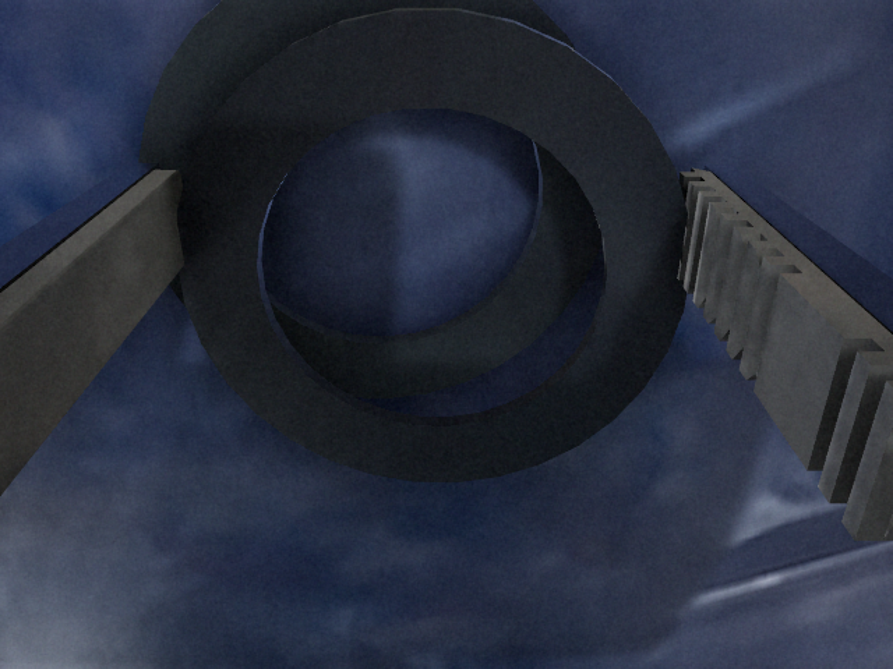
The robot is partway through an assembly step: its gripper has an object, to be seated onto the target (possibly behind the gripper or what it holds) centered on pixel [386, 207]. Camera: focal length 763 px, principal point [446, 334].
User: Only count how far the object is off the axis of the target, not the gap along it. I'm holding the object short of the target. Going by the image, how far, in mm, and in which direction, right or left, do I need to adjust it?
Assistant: 4 mm, left
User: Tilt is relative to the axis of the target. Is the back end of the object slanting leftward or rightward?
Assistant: It slants leftward.
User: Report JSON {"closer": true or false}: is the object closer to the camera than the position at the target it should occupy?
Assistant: {"closer": false}
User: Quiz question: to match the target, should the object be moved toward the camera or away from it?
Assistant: Toward it
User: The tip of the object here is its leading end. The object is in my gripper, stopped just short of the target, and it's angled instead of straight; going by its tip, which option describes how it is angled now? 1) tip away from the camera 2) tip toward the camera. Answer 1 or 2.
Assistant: 1
